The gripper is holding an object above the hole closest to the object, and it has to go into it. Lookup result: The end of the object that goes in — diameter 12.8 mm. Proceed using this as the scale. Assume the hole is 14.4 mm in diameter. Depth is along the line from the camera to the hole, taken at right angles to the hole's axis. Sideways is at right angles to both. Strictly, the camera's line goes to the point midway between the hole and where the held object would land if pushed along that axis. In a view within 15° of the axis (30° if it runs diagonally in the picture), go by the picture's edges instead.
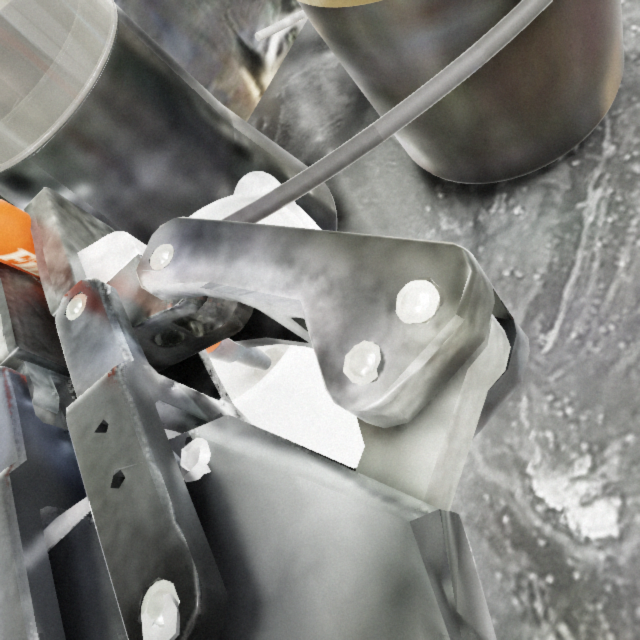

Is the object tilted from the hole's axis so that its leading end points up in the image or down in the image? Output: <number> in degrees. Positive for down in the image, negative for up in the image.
-3
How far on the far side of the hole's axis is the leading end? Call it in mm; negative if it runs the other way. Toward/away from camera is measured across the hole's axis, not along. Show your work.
Leading end at (268, 364), hole at (270, 366)
Gap along the axis ≈ 1.2 mm
Pushed straight in, it lands at (270, 365)
Its miss has a component of 0.5 px farther from the camera
Scale that way ≈ 2.15 px/mm
Offset = 0.5 / 2.15 = 0.2 mm
So: 0.2
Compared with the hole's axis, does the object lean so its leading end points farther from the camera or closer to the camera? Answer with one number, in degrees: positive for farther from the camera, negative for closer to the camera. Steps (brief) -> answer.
Leading end at (268, 364)
50 mm back along its center line: (177, 319)
If it were straight, that would be at (174, 306)
The difference has a component of 9.3 px closer to the camera
At about 2.26 px/mm, that's 9.3 / 2.26 = 4.1 mm
Its back end leans asin(4.1 / 50) = 5° that way, so its leading end points farther from the camera
So: 5
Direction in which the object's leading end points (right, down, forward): [0.46, 0.32, 0.83]
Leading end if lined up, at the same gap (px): (268, 365)
